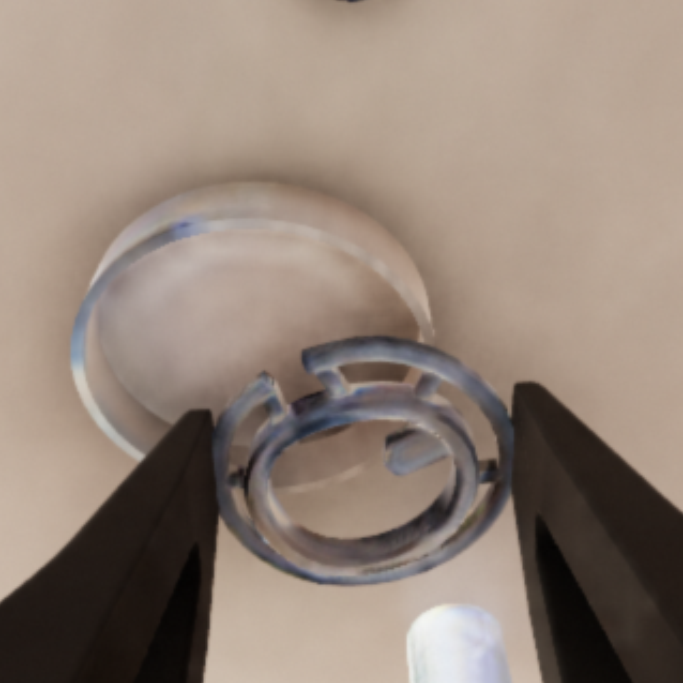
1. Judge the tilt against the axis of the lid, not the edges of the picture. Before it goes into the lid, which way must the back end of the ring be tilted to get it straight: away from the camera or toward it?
The back end must be tilted 4° away from the camera.
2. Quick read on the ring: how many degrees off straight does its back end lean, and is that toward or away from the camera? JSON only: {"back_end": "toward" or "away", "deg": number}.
{"back_end": "toward", "deg": 4}
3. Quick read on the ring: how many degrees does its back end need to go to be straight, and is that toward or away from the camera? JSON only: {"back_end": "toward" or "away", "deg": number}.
{"back_end": "away", "deg": 4}
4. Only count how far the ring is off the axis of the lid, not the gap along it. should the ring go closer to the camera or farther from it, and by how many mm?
closer to the camera, 6.2 mm
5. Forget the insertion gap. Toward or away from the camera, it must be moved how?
Toward the camera
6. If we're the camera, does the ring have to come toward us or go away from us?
toward us
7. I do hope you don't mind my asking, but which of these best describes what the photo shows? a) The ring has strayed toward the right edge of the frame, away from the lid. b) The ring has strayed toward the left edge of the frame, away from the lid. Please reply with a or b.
a
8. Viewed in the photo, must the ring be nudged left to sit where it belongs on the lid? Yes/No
Yes
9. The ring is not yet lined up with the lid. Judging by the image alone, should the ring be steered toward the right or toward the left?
Toward the left
